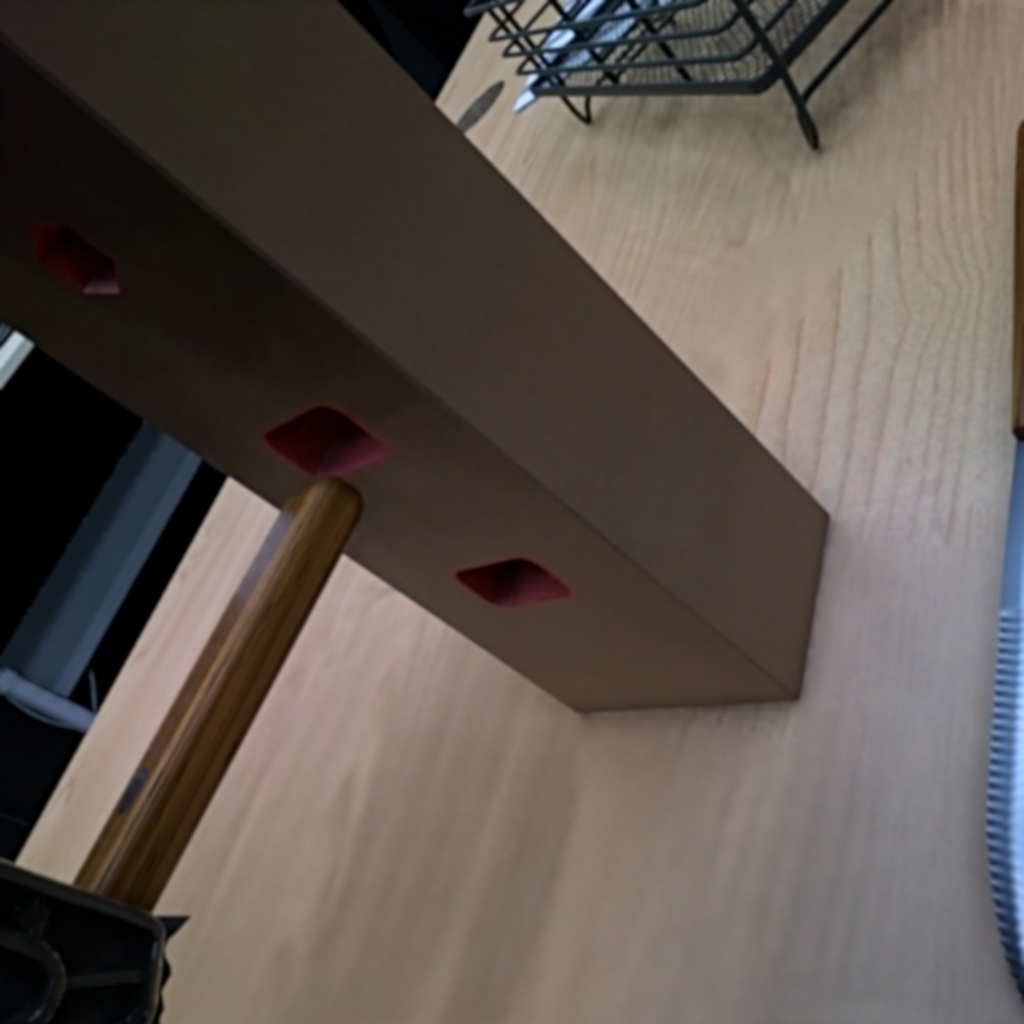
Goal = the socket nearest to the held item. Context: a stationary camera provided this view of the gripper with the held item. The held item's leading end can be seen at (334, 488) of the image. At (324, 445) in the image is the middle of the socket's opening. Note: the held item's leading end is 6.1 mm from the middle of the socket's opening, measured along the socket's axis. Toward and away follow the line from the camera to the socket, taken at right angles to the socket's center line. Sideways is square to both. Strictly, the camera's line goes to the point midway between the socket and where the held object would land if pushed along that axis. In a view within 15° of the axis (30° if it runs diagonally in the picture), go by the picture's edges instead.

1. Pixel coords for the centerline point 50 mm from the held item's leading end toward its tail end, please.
(180, 767)
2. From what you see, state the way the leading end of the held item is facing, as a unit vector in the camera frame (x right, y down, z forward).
[0.36, -0.82, 0.45]
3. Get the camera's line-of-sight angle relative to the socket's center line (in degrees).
61°
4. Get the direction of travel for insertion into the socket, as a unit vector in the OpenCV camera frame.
[0.30, -0.82, 0.49]
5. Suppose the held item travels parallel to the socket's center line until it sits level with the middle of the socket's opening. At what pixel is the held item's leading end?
(348, 460)
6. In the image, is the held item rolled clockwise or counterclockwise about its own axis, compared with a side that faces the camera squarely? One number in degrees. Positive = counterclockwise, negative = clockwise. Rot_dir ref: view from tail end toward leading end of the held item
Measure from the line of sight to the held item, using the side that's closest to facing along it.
-14
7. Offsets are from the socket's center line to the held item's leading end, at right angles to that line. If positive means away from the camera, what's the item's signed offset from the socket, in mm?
+1.1 mm
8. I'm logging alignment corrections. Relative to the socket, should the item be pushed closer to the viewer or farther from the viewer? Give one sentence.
It should be pushed closer to the viewer.
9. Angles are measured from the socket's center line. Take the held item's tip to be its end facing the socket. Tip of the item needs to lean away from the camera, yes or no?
Yes
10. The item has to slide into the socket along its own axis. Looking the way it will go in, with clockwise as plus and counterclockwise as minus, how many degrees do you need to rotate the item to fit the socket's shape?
+7°
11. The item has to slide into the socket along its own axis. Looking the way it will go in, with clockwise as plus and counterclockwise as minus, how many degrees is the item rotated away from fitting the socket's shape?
-7°
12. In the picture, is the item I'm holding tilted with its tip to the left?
No
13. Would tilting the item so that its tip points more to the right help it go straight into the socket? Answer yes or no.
no
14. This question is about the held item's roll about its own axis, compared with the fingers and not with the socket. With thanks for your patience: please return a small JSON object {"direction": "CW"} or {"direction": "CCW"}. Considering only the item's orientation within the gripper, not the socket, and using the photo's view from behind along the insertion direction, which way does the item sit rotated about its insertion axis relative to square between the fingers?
{"direction": "CCW"}
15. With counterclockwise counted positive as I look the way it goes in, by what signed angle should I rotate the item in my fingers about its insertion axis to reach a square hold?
-2°
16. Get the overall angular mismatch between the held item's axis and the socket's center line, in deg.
4°
